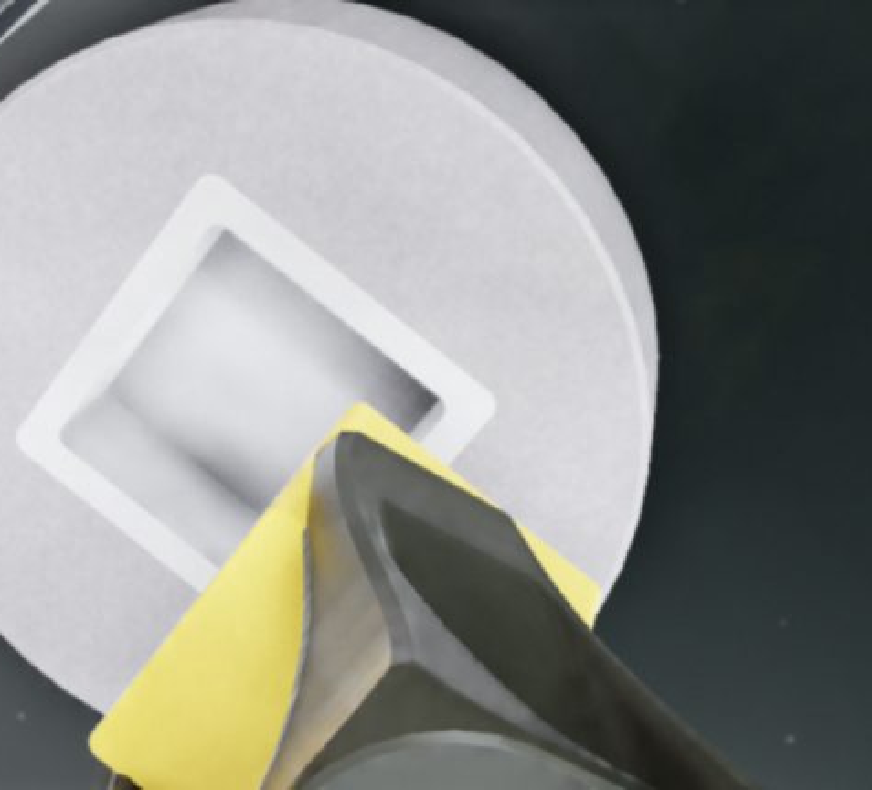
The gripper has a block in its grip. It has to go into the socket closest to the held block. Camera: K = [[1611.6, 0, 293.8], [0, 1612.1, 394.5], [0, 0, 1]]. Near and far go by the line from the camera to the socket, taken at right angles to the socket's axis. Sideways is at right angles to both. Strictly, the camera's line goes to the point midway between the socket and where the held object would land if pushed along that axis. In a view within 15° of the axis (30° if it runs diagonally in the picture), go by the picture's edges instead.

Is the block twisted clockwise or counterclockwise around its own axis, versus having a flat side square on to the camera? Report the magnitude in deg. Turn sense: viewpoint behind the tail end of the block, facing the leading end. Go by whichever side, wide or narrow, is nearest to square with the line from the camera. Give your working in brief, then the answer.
Across its leading end, its midline runs from [268, 507] to [508, 696]
Square to the camera, that would run from [255, 529] to [523, 676]
So it's rolled about 11° clockwise
Answer: Clockwise, 11°
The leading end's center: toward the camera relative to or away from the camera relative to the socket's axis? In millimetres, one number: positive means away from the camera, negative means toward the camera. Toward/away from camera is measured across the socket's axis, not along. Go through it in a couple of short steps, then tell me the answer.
Leading end at [388, 601], socket at [245, 423]
Gap along the axis ≈ 19.8 mm
Pushed straight in, it lands at [418, 531]
Its miss has a component of 4.6 px away from the camera
Scale that way ≈ 7.27 px/mm
Offset = 4.6 / 7.27 = 0.6 mm
Answer: 0.6
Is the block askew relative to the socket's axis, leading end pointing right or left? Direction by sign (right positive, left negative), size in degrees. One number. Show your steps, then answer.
Leading end at [388, 601]
10 mm back along its center line: [366, 641]
If it were straight, that would be at [370, 643]
The difference has a component of 3.9 px left
At about 9.38 px/mm, that's 3.9 / 9.38 = 0.4 mm
Its tail end leans asin(0.4 / 10) = 2° that way, so its leading end points right
Answer: 2
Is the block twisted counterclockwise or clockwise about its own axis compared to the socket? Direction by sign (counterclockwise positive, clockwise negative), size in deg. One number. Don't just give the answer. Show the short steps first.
Across its leading end, its midline runs from [268, 507] to [508, 696]
Matched to the socket, that would run from [271, 505] to [505, 699]
So it's rolled about 1° counterclockwise
Answer: 1
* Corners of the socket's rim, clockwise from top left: [215, 218], [451, 406], [273, 612], [54, 438]
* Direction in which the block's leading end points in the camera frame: [0.28, -0.31, 0.91]
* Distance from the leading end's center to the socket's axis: 25.3 mm
